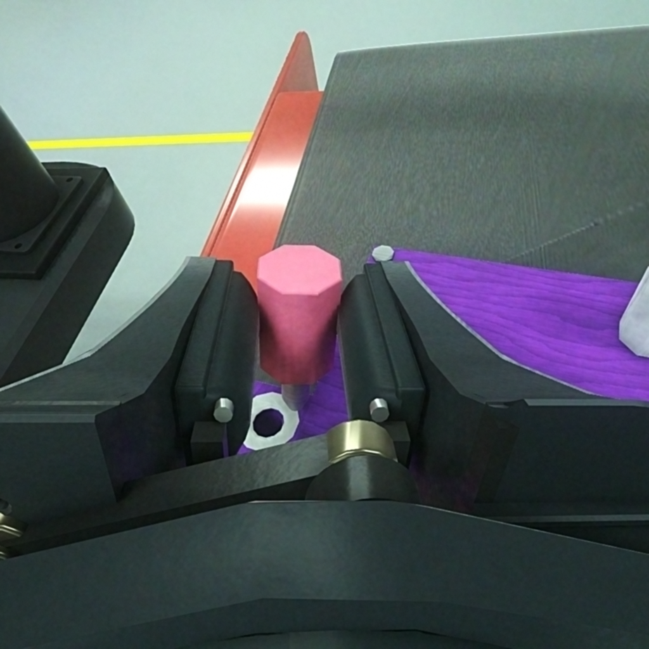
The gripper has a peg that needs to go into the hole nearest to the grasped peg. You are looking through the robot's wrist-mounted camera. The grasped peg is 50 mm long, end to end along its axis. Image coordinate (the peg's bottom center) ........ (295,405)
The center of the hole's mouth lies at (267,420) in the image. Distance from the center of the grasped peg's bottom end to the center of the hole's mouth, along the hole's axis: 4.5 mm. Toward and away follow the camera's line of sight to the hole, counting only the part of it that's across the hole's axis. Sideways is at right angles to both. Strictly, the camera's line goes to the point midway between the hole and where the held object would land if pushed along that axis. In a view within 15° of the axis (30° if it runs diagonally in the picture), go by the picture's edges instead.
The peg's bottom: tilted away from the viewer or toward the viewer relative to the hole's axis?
toward
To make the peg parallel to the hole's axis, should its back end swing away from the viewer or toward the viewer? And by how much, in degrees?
toward, 5°
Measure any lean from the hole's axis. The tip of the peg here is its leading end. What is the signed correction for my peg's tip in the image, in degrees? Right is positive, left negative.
16°
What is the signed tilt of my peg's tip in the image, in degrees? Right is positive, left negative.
-16°
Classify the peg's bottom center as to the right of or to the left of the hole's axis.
right
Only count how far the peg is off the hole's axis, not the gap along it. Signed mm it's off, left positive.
-9.3 mm
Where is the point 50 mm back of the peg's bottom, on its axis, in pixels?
(299,267)
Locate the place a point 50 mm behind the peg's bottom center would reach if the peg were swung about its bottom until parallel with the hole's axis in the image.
(248,297)
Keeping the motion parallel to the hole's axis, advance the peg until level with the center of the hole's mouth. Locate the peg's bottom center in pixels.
(298,412)
